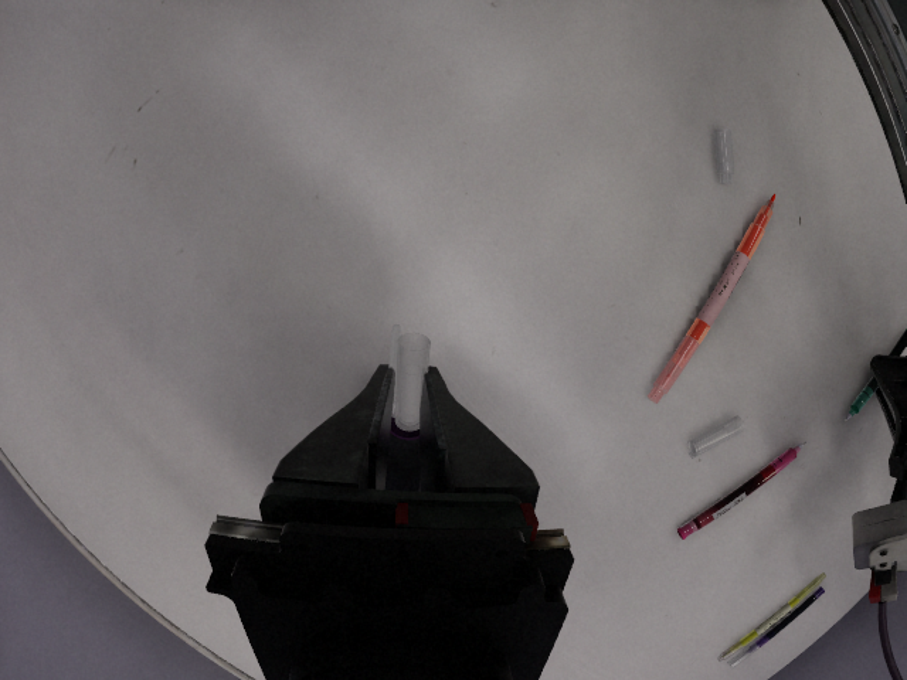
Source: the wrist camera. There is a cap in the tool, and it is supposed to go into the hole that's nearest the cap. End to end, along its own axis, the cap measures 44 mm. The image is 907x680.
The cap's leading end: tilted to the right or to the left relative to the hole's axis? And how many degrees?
1 deg left

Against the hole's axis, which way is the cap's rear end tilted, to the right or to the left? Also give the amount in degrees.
1 deg right

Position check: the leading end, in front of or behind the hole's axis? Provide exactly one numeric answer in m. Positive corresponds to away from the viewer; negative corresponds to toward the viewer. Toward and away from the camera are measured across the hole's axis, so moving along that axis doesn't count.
0.0006

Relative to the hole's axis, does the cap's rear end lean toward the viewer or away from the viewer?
Toward

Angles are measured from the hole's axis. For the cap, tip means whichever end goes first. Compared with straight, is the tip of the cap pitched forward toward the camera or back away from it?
The tip is pitched back away from the camera.
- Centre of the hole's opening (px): [403, 424]
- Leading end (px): [405, 420]
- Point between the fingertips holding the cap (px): [406, 397]
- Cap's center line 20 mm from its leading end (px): [407, 382]
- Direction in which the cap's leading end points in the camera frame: [-0.11, 0.82, 0.55]
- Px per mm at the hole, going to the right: 2.4
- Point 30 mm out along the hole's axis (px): [406, 363]
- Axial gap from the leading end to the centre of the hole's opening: 0.0020 m
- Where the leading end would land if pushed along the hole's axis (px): [405, 423]
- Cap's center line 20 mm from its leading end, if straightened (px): [406, 380]
